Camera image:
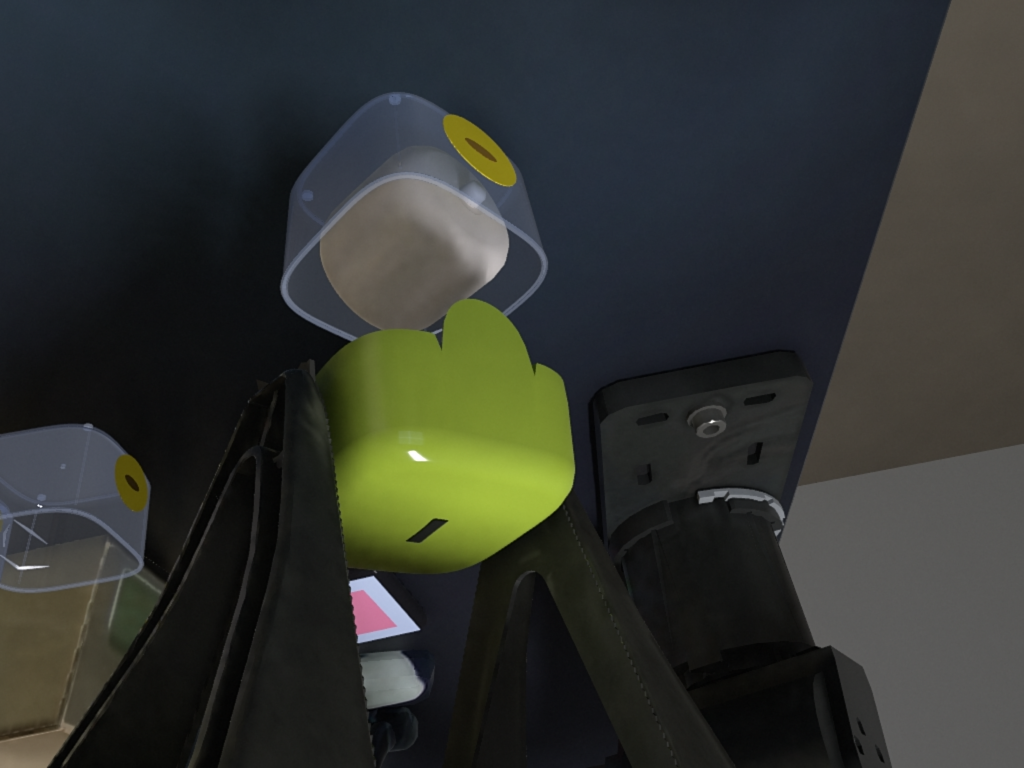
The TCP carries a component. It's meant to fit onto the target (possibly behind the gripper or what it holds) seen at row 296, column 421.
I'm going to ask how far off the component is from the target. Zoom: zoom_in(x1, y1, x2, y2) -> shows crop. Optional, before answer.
zoom_in(120, 60, 660, 600)
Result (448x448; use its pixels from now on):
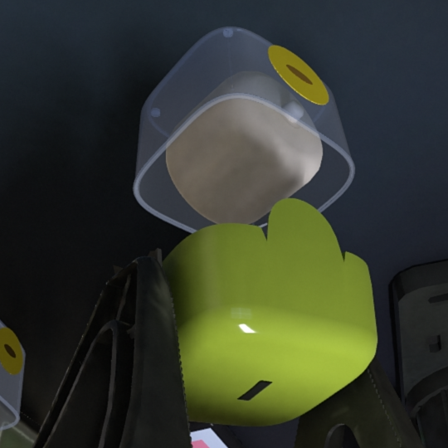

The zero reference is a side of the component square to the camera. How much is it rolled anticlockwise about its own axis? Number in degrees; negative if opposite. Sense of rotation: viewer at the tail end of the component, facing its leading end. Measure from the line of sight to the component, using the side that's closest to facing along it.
-31.7

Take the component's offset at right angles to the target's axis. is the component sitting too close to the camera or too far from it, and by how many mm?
too close to the camera, 7 mm

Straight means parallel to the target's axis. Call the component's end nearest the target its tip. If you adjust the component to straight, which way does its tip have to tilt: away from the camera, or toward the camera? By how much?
Away from the camera, 4.3 degrees

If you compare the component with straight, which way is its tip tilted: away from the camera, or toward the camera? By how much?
Toward the camera, 4.3 degrees

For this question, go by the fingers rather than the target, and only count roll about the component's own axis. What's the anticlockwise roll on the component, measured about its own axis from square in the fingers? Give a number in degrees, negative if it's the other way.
9.7
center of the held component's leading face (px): (243, 259)
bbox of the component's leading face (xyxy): [180, 193, 317, 312]
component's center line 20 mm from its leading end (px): (250, 341)
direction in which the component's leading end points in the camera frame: [-0.14, -0.83, 0.54]
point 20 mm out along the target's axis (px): (256, 258)
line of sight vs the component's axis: 56.0 degrees
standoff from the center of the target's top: 25 mm
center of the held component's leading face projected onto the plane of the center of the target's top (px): (236, 177)
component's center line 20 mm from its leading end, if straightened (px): (249, 337)
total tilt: 4.3 degrees
